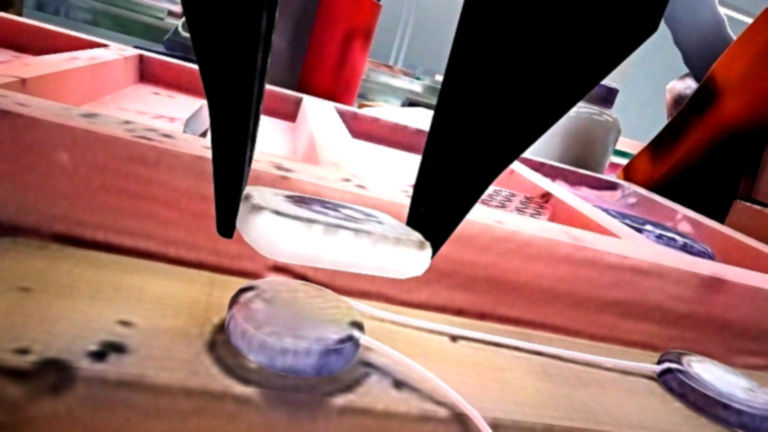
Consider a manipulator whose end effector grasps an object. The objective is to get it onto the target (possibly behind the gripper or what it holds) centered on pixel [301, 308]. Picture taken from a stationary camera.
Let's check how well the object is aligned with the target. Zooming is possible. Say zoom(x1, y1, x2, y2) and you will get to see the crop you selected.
zoom(160, 110, 440, 390)
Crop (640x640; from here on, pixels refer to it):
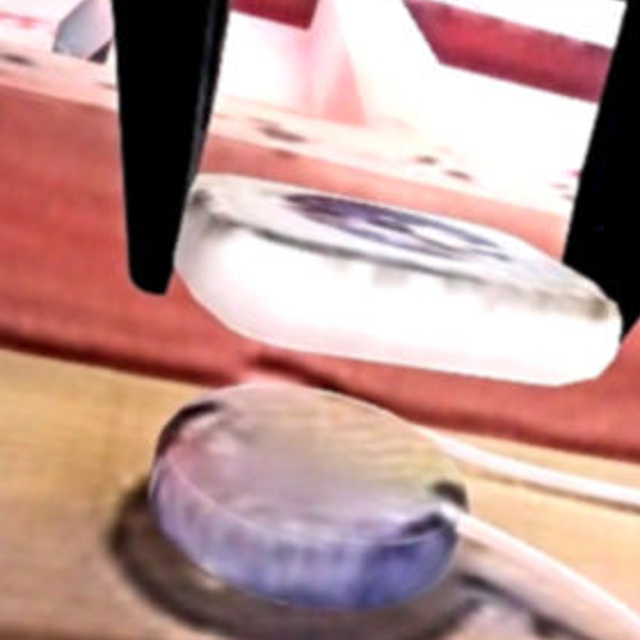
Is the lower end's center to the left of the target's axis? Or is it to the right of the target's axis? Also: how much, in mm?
1.8 mm right
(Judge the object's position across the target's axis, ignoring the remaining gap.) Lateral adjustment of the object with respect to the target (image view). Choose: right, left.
Left
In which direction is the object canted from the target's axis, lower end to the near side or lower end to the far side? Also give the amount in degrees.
8 degrees to the near side
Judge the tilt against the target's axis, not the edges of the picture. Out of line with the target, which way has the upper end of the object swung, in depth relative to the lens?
Away from the lens
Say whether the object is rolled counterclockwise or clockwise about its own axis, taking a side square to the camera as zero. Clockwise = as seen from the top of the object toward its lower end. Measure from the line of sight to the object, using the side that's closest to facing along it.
Counterclockwise
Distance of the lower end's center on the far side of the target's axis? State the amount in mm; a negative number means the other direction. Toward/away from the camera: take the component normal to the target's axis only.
0.0
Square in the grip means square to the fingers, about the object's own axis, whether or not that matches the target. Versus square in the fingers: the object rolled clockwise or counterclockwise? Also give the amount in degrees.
14 degrees counterclockwise
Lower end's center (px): [376, 322]
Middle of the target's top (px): [324, 453]
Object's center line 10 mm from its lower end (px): [398, 233]
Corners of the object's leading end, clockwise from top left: [153, 248], [488, 305], [621, 403], [212, 346]
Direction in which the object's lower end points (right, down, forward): [-0.26, 0.96, 0.14]
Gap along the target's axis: 16.8 mm
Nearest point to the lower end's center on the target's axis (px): [360, 317]
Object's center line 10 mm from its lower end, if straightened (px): [399, 236]
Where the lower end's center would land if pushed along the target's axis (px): [339, 457]
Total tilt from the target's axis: 8 degrees
